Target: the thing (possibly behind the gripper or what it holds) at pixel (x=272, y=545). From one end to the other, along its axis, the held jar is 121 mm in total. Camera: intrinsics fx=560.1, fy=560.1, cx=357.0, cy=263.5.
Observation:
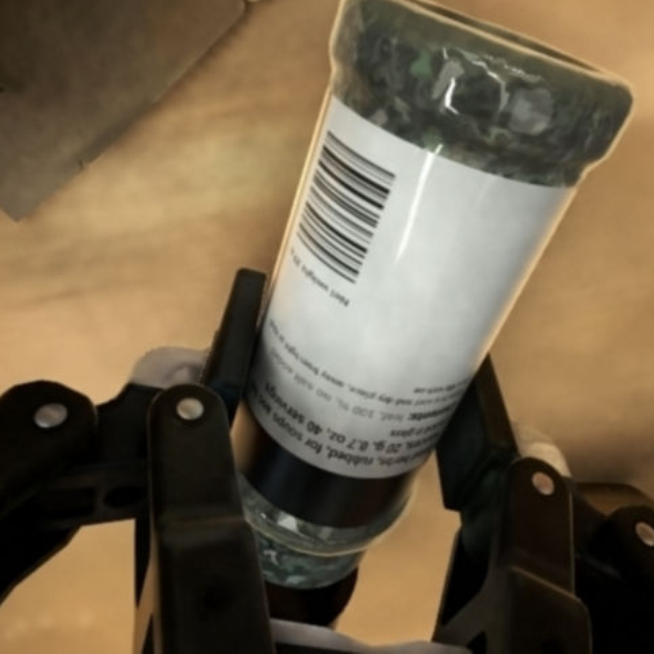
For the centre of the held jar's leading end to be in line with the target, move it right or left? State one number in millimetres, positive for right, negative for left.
-2.8
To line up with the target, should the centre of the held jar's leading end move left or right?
Left
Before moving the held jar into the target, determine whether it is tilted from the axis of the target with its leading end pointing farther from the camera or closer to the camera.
Farther
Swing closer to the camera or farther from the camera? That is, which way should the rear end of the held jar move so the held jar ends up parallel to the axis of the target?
Farther
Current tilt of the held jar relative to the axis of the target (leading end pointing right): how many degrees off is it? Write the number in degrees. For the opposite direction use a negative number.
-1.3
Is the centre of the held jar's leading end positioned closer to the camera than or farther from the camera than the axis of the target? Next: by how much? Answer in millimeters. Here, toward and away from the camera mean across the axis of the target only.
0.2 mm closer
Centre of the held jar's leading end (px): (297,508)
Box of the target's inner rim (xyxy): [191, 480, 345, 626]
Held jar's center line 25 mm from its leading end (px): (324,442)
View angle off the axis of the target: 37.0°
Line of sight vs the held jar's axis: 38.2°
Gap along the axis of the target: 16.9 mm
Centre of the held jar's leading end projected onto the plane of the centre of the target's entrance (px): (281,549)
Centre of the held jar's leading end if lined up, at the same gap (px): (287,503)
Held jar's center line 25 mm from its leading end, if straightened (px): (323,438)
